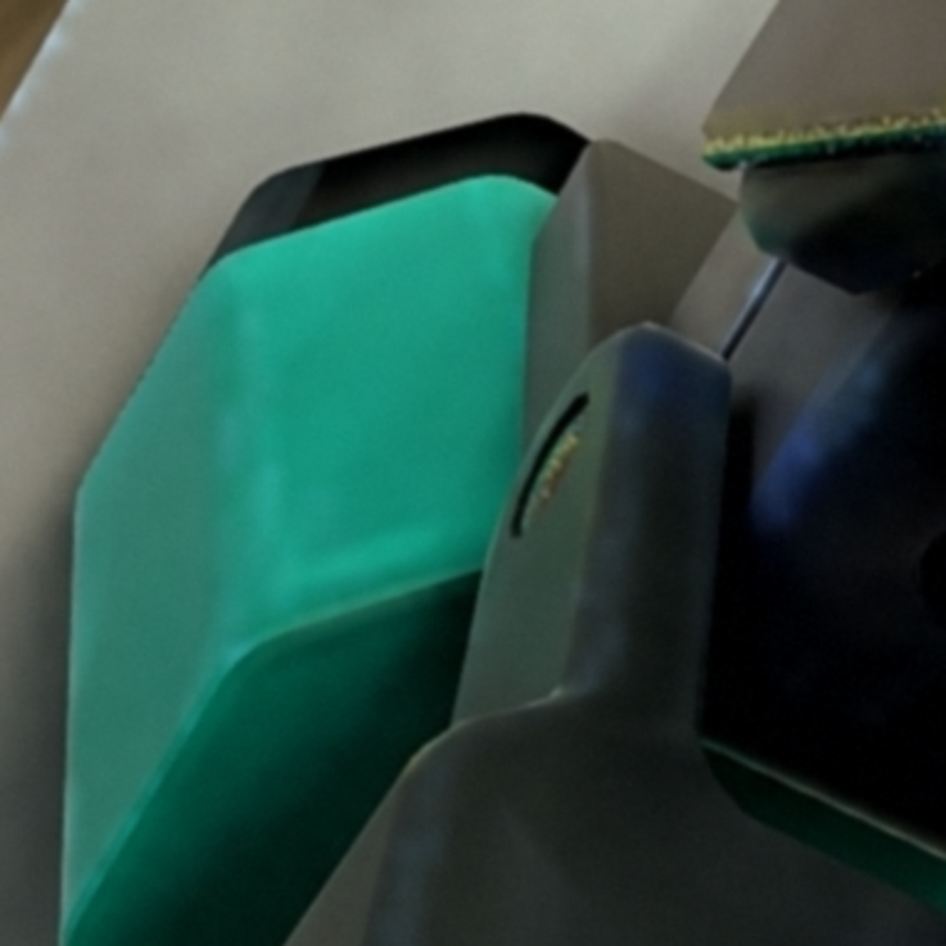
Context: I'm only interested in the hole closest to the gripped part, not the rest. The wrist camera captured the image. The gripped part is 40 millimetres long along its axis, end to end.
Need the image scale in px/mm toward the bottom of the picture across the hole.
17.2
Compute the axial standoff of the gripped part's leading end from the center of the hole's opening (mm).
7 mm
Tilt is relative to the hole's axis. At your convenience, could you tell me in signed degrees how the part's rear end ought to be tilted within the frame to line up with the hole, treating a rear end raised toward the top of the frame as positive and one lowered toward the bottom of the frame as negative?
+14.1°
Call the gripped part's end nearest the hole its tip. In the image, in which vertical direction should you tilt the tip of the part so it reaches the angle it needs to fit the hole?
Down
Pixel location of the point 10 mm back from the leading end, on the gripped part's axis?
(468, 608)
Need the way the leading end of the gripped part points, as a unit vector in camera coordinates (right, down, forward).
[-0.22, -0.34, 0.92]
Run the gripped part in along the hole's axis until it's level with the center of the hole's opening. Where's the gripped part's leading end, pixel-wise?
(470, 482)
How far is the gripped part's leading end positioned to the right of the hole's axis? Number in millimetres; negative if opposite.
-1
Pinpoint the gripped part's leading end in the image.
(447, 515)
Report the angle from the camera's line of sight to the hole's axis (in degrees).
16.9°
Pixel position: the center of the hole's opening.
(481, 484)
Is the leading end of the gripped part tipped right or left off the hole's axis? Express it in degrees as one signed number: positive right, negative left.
-16.0
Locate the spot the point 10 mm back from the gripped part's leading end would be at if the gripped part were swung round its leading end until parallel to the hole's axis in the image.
(411, 564)
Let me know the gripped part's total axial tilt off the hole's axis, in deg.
21.6°
